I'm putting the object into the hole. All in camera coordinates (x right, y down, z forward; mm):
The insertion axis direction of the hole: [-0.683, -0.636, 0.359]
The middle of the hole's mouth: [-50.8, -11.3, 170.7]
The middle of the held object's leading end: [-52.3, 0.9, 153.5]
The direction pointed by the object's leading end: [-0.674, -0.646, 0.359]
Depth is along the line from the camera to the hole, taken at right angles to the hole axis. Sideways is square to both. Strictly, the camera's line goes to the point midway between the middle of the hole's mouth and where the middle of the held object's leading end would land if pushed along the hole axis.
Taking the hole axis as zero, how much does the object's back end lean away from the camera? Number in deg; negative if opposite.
0
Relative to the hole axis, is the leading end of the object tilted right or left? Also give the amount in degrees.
right, 1 degree
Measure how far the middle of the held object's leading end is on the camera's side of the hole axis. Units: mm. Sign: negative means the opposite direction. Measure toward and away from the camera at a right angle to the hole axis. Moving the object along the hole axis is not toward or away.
+10.8
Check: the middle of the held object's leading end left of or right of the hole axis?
left
